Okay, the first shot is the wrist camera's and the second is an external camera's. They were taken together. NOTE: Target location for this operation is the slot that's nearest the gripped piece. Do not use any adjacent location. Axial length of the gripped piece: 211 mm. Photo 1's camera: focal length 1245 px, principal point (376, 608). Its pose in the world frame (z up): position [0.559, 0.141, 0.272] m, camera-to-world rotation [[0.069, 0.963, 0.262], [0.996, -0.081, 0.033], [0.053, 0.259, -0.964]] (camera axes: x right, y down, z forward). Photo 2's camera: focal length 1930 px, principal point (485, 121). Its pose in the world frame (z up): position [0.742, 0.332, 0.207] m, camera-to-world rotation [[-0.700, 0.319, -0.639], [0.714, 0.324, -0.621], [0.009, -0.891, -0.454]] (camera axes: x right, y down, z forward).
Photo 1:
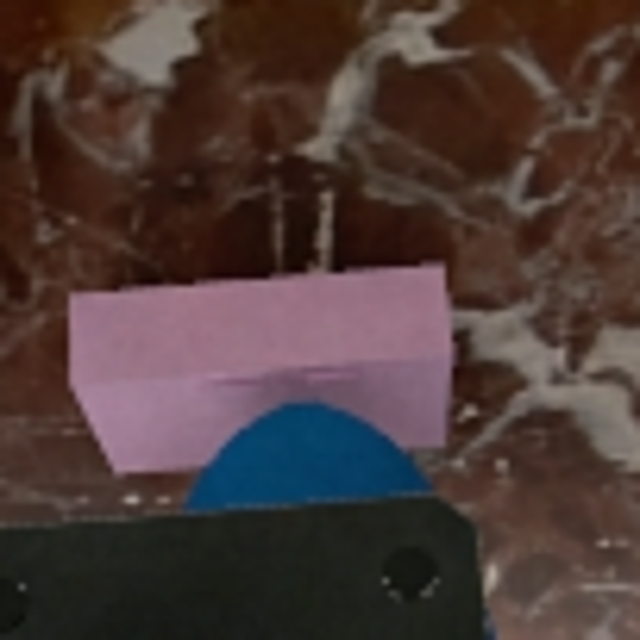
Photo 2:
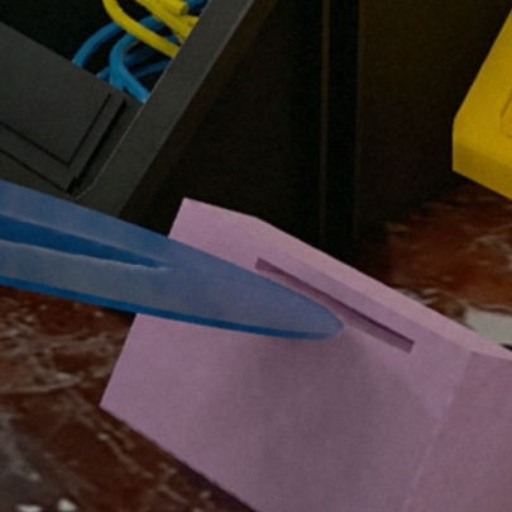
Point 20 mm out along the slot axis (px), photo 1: (304, 479)
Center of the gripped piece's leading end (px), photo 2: (312, 303)
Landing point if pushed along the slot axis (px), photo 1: (299, 379)
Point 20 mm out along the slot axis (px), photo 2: (243, 285)
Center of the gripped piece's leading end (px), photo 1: (301, 402)
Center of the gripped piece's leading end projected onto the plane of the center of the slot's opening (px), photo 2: (332, 308)

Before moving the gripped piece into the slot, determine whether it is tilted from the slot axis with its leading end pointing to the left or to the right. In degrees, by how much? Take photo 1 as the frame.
Right, 1 degree
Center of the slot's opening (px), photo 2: (330, 306)
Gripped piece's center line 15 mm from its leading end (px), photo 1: (306, 478)
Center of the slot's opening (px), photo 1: (296, 378)
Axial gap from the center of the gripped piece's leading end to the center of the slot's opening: 5 mm
